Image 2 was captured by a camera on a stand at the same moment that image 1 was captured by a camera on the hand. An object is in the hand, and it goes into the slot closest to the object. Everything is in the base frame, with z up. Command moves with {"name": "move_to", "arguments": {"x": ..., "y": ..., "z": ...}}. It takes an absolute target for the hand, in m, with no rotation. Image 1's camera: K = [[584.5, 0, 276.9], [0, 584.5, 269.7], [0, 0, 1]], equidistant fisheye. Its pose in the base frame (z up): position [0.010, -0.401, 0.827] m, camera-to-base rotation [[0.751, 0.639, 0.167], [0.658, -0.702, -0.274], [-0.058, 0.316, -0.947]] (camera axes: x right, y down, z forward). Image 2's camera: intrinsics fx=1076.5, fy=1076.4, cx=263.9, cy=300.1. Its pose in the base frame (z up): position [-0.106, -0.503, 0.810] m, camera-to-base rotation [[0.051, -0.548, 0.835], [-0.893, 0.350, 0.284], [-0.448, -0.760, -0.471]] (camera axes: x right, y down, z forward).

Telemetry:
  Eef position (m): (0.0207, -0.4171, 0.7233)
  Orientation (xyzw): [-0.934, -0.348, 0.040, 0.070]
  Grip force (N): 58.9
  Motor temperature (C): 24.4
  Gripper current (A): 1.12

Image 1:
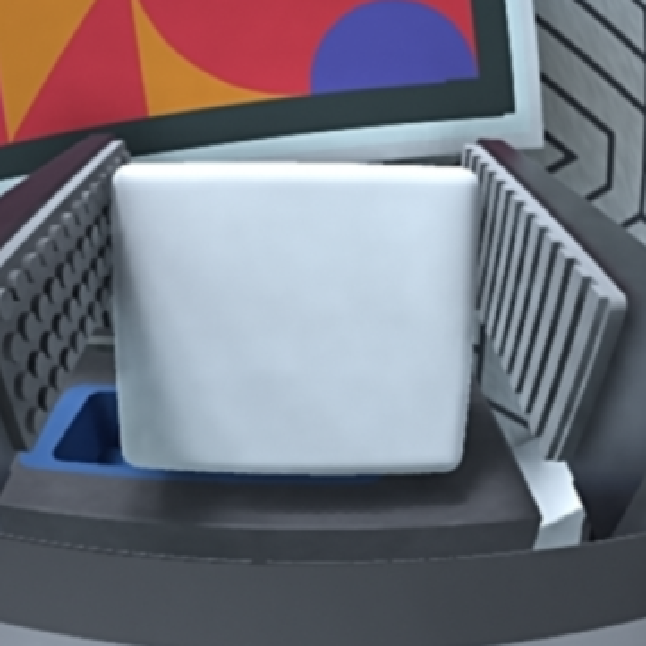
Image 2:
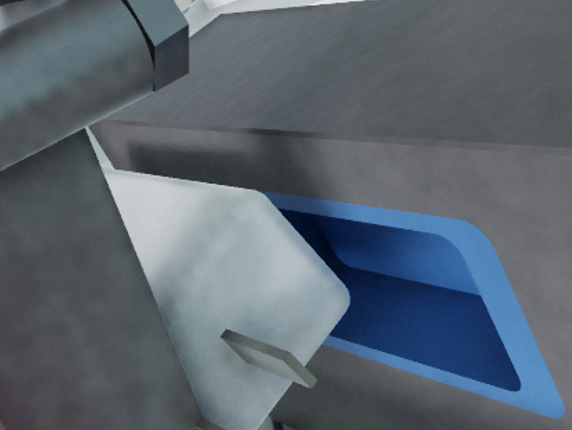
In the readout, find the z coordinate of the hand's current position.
0.7233
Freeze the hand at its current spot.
{"name": "move_to", "arguments": {"x": 0.0207, "y": -0.4171, "z": 0.7233}}
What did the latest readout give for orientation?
[-0.934, -0.348, 0.040, 0.070]
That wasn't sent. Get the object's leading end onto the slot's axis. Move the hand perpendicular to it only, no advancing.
{"name": "move_to", "arguments": {"x": 0.0063, "y": -0.4304, "z": 0.7084}}
